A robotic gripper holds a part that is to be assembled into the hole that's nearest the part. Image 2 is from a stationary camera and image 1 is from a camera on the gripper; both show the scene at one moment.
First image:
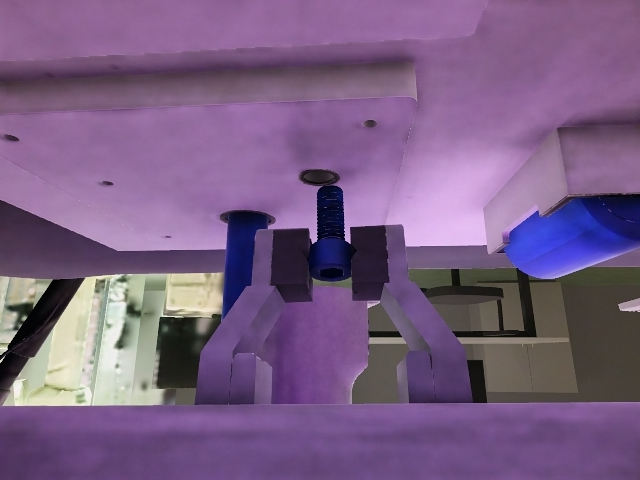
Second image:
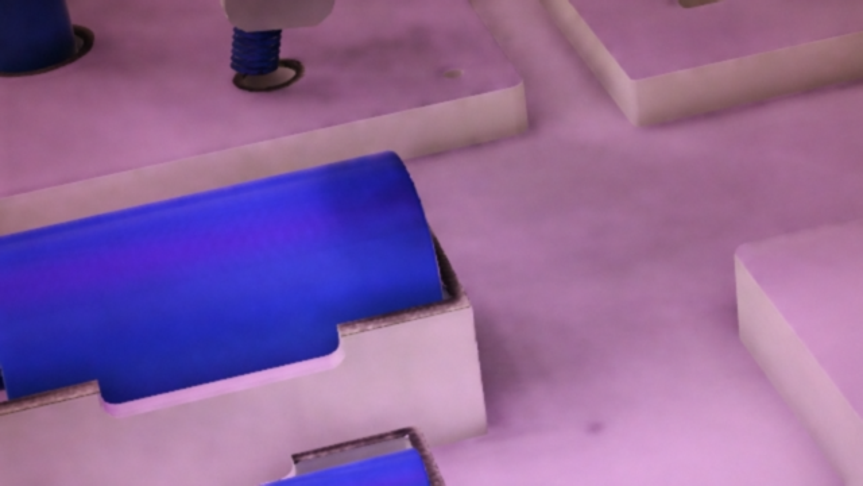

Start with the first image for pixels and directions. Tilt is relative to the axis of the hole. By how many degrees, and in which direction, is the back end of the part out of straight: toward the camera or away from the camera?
14°, toward the camera
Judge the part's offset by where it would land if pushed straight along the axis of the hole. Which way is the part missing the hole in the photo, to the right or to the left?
It's missing it to the right.
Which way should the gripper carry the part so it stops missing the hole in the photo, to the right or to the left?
It should carry it to the left.
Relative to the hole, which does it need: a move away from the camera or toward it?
toward
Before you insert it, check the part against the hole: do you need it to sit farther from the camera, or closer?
Closer
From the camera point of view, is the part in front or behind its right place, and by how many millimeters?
Behind, 2.4 mm
